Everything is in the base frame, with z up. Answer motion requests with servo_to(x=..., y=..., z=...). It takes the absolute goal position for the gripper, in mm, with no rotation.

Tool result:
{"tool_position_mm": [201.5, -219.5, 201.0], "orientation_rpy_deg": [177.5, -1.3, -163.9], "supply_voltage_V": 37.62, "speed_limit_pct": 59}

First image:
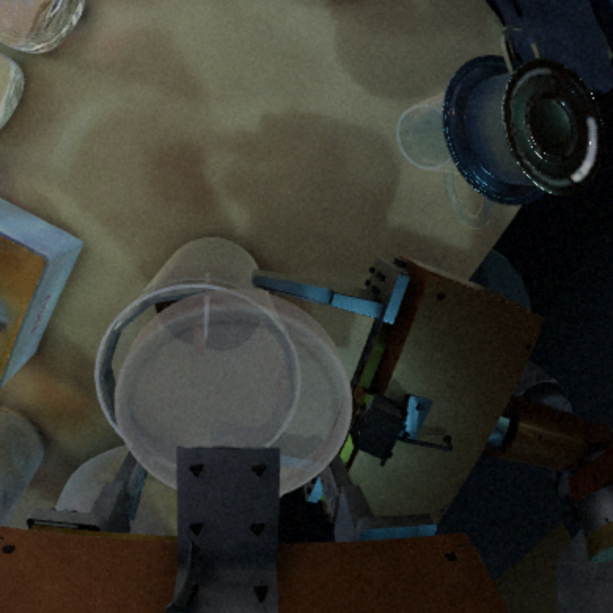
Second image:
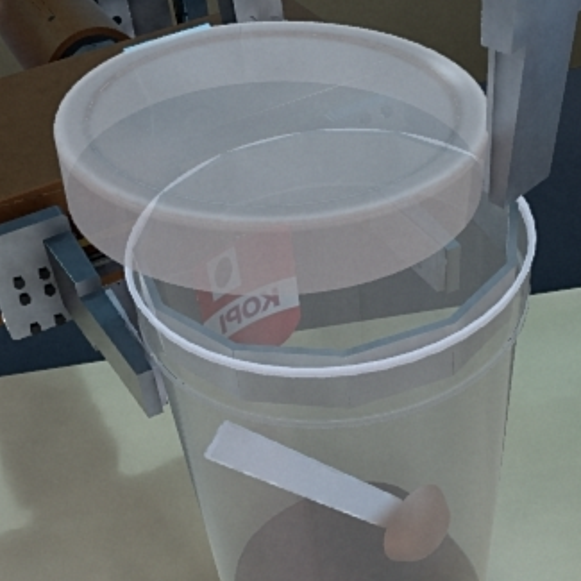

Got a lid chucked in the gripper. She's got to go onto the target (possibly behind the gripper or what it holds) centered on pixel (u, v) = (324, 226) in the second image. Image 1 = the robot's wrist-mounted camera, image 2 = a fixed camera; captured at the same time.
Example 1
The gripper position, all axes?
[201.5, -219.5, 201.0]
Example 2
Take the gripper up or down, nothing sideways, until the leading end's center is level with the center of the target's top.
servo_to(x=201.5, y=-219.5, z=192.7)
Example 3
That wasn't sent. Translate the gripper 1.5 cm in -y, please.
servo_to(x=201.5, y=-234.5, z=201.0)
